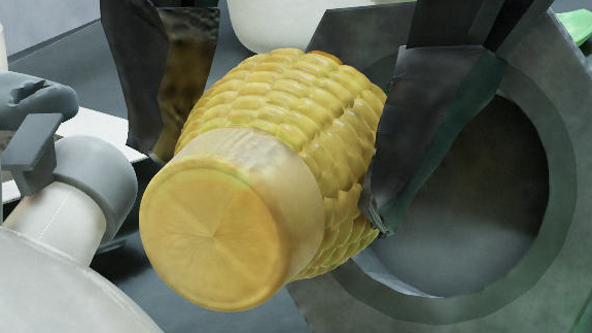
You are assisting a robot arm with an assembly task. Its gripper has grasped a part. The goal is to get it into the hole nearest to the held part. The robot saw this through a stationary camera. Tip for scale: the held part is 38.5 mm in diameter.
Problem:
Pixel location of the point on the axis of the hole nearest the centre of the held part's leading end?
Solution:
(406, 172)

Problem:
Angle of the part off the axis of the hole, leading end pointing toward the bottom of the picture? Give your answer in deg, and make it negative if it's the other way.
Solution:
-26

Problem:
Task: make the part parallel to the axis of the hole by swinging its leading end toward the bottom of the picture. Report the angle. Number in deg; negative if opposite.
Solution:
26

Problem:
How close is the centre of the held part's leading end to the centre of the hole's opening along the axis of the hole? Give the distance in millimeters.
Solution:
Unclear when looking along the axis: roughly 1 to 32 mm. A side view would help.

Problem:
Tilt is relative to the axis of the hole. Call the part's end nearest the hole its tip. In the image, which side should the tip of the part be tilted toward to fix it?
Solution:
Left

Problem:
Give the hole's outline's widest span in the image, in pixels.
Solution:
227 px

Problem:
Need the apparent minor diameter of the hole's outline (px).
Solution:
221 px

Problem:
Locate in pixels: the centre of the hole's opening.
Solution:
(434, 184)

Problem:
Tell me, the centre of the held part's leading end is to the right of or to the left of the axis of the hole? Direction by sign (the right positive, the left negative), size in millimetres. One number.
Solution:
-18

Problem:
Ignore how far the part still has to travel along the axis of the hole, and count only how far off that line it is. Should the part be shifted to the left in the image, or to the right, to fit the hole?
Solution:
It should be shifted to the right.

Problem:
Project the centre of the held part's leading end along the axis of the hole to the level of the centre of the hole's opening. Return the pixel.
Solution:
(341, 162)

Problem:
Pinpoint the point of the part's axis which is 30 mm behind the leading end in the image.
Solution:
(236, 214)

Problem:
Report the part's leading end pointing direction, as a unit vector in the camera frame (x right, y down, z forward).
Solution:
[0.42, -0.36, 0.83]

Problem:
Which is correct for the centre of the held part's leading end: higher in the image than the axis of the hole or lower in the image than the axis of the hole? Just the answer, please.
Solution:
Higher

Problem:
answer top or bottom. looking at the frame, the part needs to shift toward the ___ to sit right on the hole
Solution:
bottom
